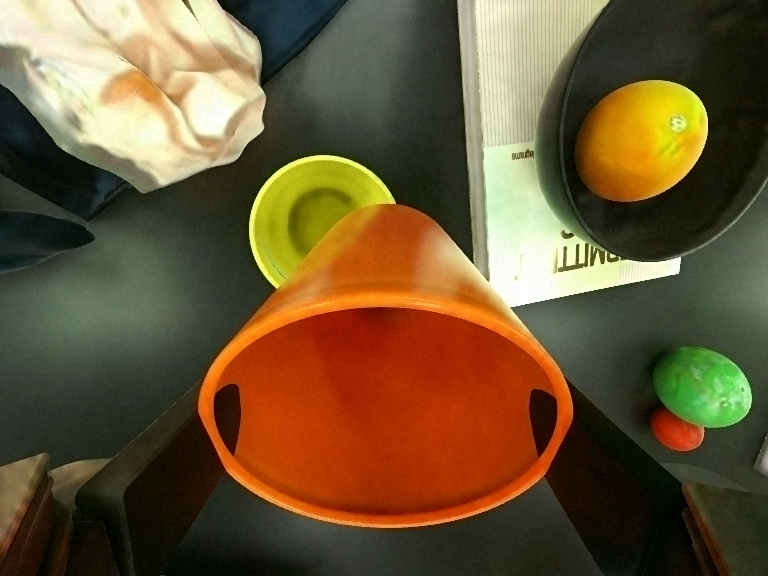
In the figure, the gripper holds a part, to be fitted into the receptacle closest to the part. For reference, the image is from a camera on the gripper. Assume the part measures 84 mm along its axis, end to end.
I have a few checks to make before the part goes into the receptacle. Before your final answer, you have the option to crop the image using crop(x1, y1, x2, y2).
crop(130, 100, 590, 560)
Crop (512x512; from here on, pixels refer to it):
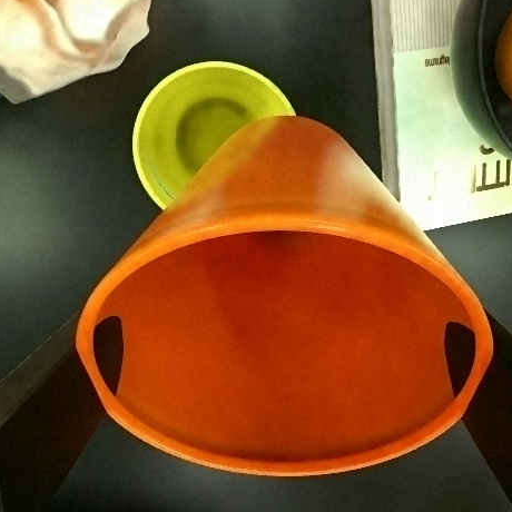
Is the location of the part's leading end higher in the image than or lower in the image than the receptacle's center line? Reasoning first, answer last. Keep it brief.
Leading end at x=285, y=183, receptacle at x=221, y=151
Gap along the axis ≈ 33.8 mm
Pushed straight in, it lands at x=272, y=171
Its miss has a component of 21.4 px down in the image
Scale that way ≈ 2.13 px/mm
Offset = 21.4 / 2.13 = 10.0 mm
Answer: Lower
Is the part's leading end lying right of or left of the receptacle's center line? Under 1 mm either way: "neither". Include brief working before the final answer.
Leading end at x=285, y=183, receptacle at x=221, y=151
Gap along the axis ≈ 33.8 mm
Pushed straight in, it lands at x=272, y=171
Its miss has a component of 50.1 px right
Scale that way ≈ 2.12 px/mm
Offset = 50.1 / 2.12 = 23.6 mm
Answer: Right
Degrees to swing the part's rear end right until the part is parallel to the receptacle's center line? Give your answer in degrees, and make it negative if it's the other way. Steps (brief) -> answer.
Leading end at x=285, y=183
50 mm back along its center line: x=284, y=269
If it were straight, that would be at x=323, y=215
The difference has a component of 34.8 px left
At about 3.67 px/mm, that's 34.8 / 3.67 = 9.5 mm
Its rear end leans asin(9.5 / 50) = 11° that way, so its leading end points right
Answer: 11
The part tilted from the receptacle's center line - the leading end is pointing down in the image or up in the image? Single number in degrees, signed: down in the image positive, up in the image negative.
-18
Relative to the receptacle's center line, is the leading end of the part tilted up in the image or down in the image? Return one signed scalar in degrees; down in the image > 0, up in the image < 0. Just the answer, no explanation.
-18
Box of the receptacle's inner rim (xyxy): [137, 66, 297, 227]
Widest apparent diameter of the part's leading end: 133 px
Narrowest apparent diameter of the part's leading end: 118 px
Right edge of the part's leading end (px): x=351, y=187
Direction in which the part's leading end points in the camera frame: [0.01, -0.53, 0.85]
